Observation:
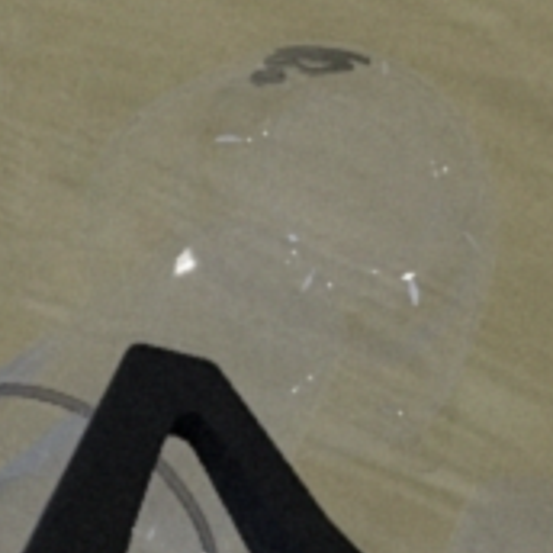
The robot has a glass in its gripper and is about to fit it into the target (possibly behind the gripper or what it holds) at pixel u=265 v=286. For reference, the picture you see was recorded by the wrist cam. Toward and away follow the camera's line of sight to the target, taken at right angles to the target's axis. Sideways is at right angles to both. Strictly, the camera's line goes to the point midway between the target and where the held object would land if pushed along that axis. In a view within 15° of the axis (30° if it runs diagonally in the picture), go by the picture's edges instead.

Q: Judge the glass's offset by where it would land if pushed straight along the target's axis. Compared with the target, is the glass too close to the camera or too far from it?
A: Too far
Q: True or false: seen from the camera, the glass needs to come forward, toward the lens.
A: True
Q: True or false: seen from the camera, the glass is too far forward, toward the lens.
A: False
